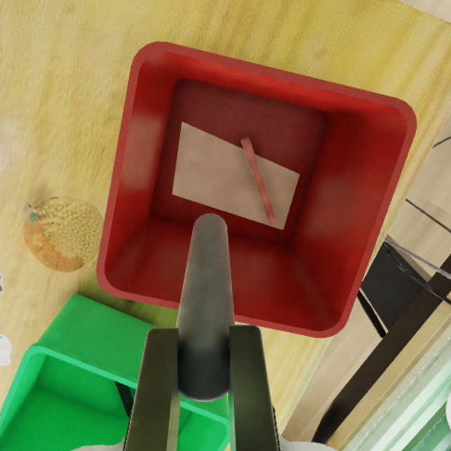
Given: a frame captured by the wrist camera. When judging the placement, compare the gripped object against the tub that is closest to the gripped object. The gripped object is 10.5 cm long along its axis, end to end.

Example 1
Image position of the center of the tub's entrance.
[248, 203]

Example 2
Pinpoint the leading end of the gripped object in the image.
[210, 228]

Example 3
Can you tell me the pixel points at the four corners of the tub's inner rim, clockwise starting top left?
[144, 45], [415, 111], [335, 335], [101, 284]

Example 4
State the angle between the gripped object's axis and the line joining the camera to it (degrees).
18

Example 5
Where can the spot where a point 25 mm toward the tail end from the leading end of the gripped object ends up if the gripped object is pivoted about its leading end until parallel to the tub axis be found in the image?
[209, 249]

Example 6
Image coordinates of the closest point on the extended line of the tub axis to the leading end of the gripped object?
[250, 211]

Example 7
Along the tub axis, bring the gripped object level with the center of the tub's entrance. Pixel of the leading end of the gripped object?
[210, 219]

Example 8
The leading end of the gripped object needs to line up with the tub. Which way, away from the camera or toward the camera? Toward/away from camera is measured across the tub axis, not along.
toward

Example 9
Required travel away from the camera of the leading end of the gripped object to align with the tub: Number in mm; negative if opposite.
-6.2

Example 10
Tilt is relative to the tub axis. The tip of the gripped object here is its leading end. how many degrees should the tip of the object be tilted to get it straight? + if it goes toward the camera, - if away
+2°

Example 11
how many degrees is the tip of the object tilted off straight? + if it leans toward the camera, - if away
-2°
